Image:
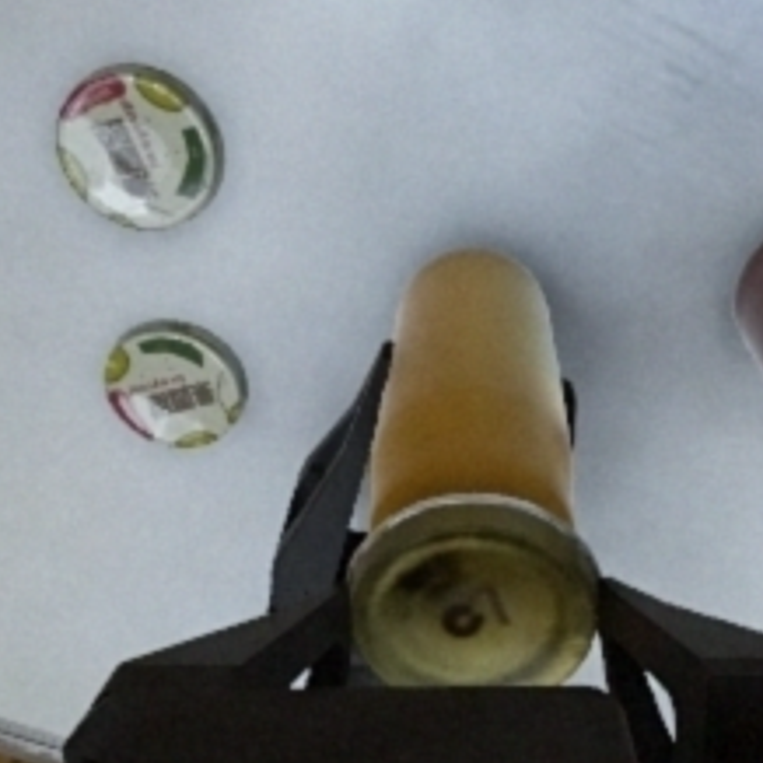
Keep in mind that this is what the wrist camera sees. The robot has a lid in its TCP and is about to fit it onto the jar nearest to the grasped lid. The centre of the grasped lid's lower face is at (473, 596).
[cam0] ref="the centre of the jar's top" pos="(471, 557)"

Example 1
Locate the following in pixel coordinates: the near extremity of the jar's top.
(471, 478)
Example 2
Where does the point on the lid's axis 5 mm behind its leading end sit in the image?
(473, 611)
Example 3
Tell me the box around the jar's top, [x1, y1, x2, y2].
[374, 480, 569, 626]
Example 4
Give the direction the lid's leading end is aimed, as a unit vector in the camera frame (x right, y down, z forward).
[0.03, -0.44, 0.90]
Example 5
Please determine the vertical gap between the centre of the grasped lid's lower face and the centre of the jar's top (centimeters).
1.5 cm
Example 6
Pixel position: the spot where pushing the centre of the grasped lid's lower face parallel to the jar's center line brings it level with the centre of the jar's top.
(473, 550)
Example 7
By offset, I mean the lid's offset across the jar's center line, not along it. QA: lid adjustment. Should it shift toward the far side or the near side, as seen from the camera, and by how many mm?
Far side, 2 mm
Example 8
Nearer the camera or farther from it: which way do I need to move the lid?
Farther from it.
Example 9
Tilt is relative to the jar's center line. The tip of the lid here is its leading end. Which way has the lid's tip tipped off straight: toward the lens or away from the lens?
Away from the lens, by 4°.
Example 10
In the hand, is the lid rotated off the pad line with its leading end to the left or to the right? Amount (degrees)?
0°
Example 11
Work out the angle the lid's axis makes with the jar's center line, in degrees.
5°
